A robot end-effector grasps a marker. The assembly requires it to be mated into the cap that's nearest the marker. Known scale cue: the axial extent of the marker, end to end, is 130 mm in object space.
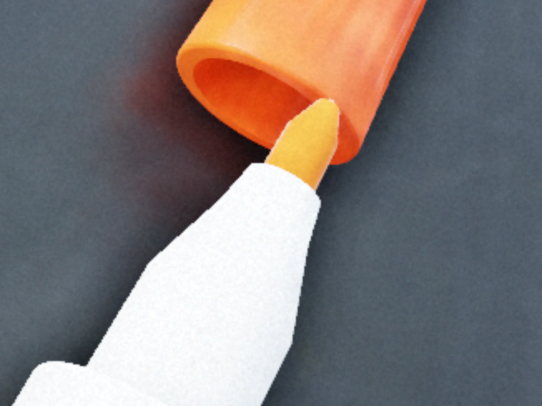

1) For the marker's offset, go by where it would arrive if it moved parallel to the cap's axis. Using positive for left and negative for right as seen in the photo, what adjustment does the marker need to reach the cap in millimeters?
+4 mm
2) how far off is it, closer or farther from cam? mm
closer, 7 mm
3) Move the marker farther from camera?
Yes
